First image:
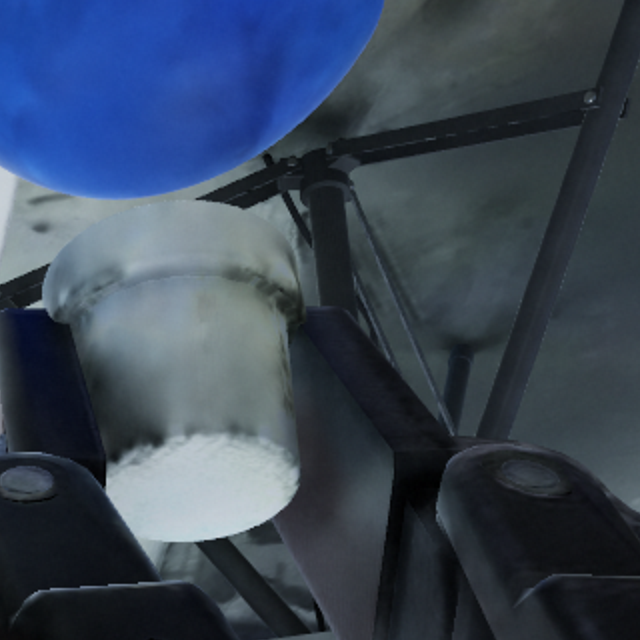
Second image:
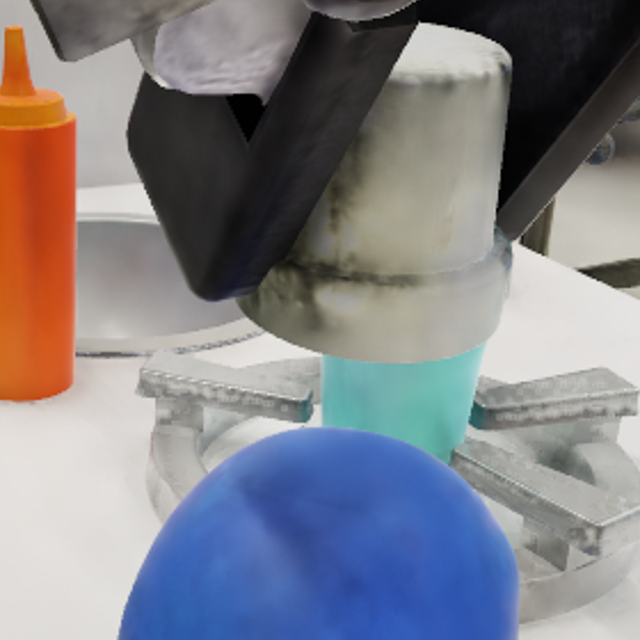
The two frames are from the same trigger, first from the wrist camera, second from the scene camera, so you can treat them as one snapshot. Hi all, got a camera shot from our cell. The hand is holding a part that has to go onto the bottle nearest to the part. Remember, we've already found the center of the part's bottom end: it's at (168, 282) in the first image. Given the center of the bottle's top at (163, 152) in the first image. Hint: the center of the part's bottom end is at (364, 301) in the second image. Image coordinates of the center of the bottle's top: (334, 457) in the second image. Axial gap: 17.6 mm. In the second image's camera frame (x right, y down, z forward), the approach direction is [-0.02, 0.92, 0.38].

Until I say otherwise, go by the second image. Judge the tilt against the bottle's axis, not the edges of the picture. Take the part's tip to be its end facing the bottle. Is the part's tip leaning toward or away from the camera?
It's leaning away from the camera.
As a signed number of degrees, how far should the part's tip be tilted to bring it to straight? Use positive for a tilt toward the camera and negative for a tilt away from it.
+6°
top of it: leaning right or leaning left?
right
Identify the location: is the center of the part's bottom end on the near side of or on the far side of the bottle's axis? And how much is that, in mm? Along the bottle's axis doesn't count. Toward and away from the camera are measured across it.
1 mm to the near side
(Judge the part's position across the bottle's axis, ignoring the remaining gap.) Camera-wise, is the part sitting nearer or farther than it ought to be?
nearer
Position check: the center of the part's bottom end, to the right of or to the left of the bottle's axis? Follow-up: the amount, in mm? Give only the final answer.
1 mm right
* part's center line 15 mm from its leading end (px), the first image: (184, 405)
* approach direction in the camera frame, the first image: [0.02, -0.88, 0.47]
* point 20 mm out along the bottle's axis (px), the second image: (352, 273)
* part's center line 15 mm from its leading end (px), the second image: (384, 152)
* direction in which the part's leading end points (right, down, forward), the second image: [-0.03, 0.88, 0.47]
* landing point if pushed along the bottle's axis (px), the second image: (347, 462)
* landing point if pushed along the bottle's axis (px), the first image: (159, 143)
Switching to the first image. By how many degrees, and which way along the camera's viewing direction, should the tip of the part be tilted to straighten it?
5° toward the camera
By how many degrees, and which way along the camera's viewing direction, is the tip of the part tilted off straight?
5° away from the camera
